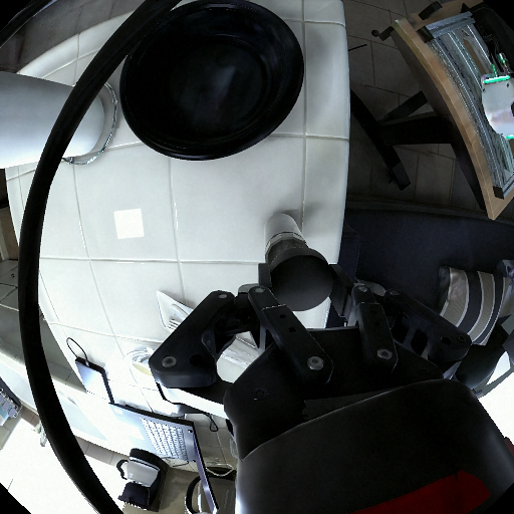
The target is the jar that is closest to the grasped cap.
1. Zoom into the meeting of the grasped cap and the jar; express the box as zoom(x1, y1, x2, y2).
zoom(250, 190, 370, 310)
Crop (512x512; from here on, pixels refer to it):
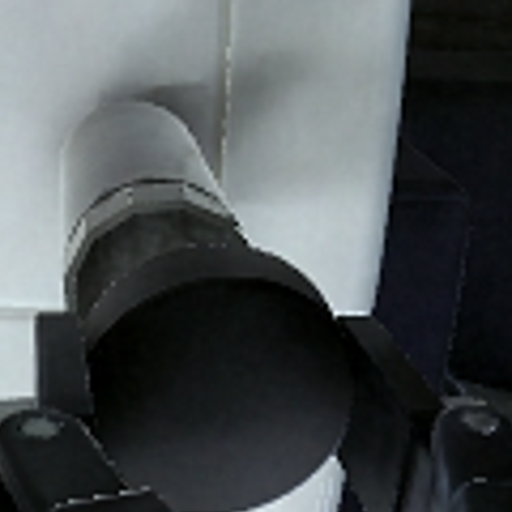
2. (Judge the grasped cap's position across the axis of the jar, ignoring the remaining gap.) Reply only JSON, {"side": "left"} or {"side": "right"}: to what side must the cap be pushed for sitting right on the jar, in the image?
{"side": "left"}
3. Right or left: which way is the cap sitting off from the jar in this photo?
right
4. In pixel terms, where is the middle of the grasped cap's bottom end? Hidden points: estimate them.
[207, 366]
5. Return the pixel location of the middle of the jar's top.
[163, 294]
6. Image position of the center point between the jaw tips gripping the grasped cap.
[203, 364]
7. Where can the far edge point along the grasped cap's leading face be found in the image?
[234, 469]
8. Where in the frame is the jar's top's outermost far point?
[187, 379]
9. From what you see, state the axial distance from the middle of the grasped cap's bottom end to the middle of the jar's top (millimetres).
33.1 mm
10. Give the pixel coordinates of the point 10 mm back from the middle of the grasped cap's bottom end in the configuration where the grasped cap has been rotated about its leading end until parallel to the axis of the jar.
[215, 396]
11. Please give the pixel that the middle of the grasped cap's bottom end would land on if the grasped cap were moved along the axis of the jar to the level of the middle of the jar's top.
[182, 287]
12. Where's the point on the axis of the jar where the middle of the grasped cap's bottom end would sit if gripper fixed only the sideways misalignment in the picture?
[184, 374]
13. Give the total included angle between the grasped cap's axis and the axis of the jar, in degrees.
4°
